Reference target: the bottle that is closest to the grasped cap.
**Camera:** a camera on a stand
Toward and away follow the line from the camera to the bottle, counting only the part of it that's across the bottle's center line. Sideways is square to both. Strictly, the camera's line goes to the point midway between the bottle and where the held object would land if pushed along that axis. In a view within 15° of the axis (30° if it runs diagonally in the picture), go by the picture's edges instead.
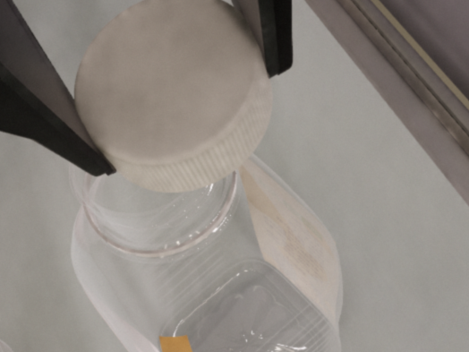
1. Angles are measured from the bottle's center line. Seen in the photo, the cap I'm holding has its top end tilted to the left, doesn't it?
Yes

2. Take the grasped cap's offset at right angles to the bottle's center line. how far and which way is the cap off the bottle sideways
13 mm right

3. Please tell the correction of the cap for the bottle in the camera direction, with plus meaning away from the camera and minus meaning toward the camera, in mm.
-2 mm

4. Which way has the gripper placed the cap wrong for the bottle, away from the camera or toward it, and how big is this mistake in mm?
Away from the camera, 2 mm.

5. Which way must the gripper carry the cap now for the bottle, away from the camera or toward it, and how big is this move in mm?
Toward the camera, 2 mm.

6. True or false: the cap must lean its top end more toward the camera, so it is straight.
False

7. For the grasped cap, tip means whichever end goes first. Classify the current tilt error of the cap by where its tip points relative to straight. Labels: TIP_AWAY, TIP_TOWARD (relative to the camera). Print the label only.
TIP_AWAY

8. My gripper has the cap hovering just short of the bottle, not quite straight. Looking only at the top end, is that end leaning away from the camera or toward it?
Toward the camera.
